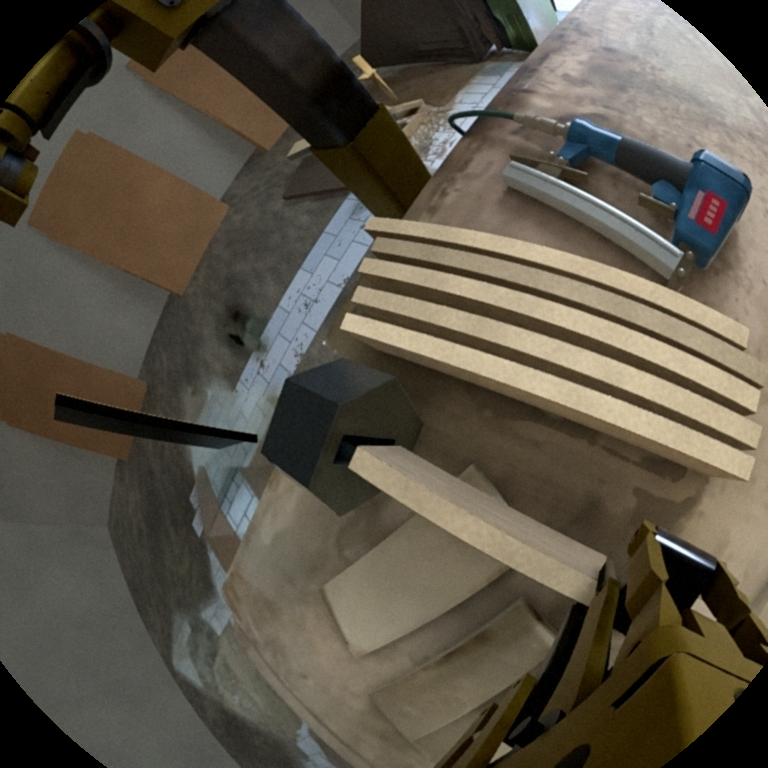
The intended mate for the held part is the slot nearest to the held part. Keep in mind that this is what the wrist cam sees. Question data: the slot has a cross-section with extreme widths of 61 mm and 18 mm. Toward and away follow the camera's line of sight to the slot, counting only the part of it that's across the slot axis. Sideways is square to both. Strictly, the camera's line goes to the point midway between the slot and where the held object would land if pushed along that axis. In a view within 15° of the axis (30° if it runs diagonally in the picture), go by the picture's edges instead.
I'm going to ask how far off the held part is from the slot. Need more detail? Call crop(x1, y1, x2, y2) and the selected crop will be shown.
crop(240, 240, 680, 680)
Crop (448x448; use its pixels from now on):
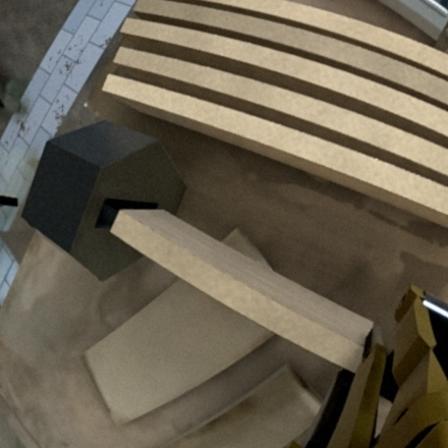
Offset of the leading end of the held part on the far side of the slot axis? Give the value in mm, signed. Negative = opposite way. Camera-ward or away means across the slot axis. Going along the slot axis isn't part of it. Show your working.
Leading end at (139, 219), slot at (130, 214)
Gap along the axis ≈ 7.3 mm
Pushed straight in, it lands at (129, 214)
Its miss has a component of 0.2 px nearer to the camera
Scale that way ≈ 0.81 px/mm
Offset = 0.2 / 0.81 = 0.2 mm
Answer: -0.2
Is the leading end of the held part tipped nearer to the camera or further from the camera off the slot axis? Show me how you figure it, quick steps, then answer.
If it were straight, the held part would be seen about 62° from end-on
It's seen about 67° from end-on
Its back end leans 67 - 62 = 5° further from the camera, so its leading end points nearer to the camera
Answer: nearer
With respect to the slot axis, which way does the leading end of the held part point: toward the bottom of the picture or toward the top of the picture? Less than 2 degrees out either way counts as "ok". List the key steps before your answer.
Leading end at (139, 219)
50 mm back along its center line: (210, 262)
If it were straight, that would be at (212, 256)
The difference has a component of 6.3 px toward the bottom of the picture
At about 1.83 px/mm, that's 6.3 / 1.83 = 3.4 mm
Its back end leans asin(3.4 / 50) = 4° that way, so its leading end points toward the top of the picture
Answer: up
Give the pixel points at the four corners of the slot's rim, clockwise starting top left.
(105, 197), (158, 203), (149, 226), (93, 228)
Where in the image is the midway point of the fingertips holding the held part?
(372, 359)
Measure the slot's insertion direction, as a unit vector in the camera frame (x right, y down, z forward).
[-0.79, -0.30, 0.53]
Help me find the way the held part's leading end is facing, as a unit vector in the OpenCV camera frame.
[-0.79, -0.40, 0.47]
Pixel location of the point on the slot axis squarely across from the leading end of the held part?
(139, 219)
